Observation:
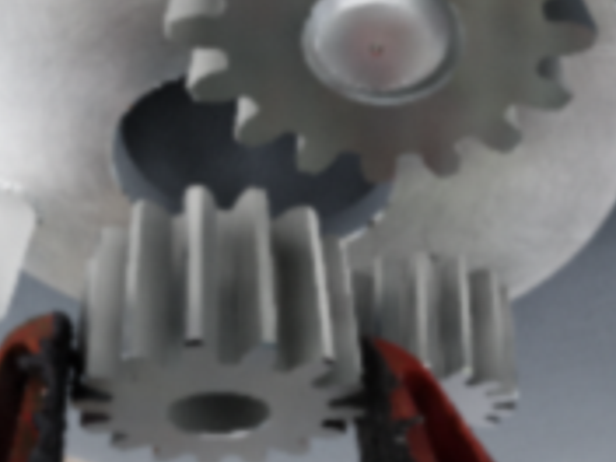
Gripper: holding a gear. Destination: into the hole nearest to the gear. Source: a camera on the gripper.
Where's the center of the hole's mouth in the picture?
(251, 177)

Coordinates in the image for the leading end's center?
(217, 274)

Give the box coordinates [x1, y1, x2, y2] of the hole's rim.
[112, 70, 394, 256]

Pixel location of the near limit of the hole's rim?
(266, 70)

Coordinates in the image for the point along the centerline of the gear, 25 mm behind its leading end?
(218, 415)

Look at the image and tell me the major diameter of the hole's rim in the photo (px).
283 px

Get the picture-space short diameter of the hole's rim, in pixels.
184 px

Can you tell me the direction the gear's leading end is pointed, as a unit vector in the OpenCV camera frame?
[0.05, -0.82, 0.57]

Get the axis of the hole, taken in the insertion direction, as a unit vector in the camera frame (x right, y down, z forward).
[0.18, -0.86, 0.48]

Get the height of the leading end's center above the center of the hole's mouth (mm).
20.5 mm

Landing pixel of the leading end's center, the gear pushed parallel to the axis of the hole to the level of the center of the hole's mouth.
(230, 177)

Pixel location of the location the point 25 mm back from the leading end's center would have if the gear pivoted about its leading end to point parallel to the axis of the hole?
(194, 419)

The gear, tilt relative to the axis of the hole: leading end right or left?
Left

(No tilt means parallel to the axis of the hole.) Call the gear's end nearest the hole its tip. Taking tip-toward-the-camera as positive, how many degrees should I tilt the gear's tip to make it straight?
5 degrees

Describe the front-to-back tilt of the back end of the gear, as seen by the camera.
Leaning toward the camera
